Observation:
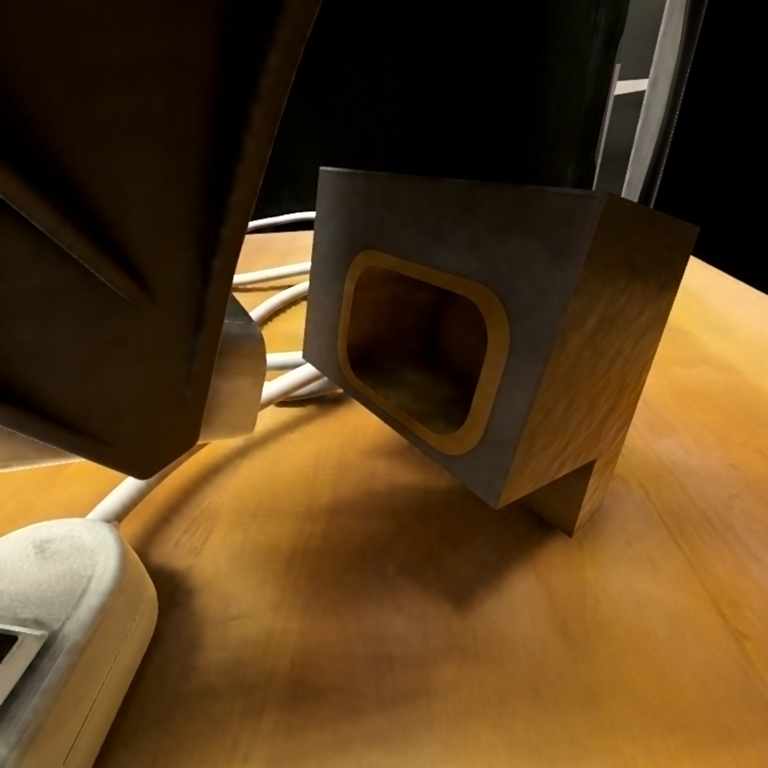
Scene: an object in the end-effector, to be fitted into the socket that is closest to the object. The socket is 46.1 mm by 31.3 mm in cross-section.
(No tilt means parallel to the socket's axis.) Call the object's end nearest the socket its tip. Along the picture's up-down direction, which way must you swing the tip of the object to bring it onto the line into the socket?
Upward

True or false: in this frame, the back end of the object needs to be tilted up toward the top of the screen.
False

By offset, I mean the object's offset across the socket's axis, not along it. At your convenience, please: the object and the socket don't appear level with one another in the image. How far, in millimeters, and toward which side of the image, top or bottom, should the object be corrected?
Toward the bottom, 1.7 mm

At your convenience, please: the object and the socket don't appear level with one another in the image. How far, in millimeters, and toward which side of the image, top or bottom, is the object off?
Toward the top, 1.7 mm

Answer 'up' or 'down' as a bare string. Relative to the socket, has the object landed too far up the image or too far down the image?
up

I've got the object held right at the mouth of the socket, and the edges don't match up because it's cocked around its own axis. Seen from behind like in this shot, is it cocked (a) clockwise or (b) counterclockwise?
a

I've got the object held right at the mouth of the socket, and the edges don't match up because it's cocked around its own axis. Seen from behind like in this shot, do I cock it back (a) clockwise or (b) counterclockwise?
b

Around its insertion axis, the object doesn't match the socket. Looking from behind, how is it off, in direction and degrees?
Clockwise by 8°

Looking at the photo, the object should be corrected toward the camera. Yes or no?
Yes

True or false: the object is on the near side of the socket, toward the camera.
False
